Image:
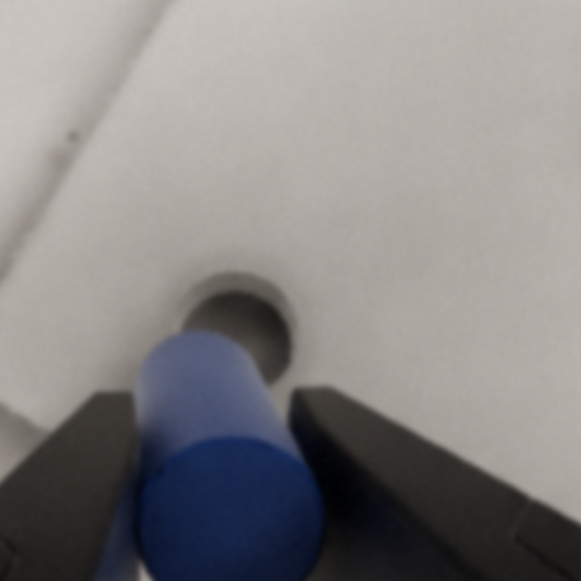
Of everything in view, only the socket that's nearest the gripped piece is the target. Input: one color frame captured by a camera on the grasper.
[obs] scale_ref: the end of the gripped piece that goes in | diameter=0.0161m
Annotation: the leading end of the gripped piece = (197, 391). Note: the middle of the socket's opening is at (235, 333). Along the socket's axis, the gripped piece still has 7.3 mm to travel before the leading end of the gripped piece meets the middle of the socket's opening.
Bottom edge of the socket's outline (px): (235, 396)
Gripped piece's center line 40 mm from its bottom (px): (223, 494)
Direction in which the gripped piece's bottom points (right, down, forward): [0.00, -0.20, 0.98]
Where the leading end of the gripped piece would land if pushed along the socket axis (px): (199, 397)
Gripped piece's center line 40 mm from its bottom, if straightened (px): (183, 345)

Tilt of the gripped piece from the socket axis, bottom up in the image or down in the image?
Up

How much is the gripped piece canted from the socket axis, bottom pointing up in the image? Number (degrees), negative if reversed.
20

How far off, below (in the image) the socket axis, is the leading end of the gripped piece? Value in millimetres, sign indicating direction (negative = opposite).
8.5

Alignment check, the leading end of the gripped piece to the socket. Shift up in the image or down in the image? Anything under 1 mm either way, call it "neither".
Up

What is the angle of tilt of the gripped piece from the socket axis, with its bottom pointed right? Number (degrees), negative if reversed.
-5

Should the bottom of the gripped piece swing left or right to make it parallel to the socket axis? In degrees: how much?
Right, 5°

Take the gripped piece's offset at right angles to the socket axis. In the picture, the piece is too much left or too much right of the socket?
Too much left

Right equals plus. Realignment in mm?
4.8 mm
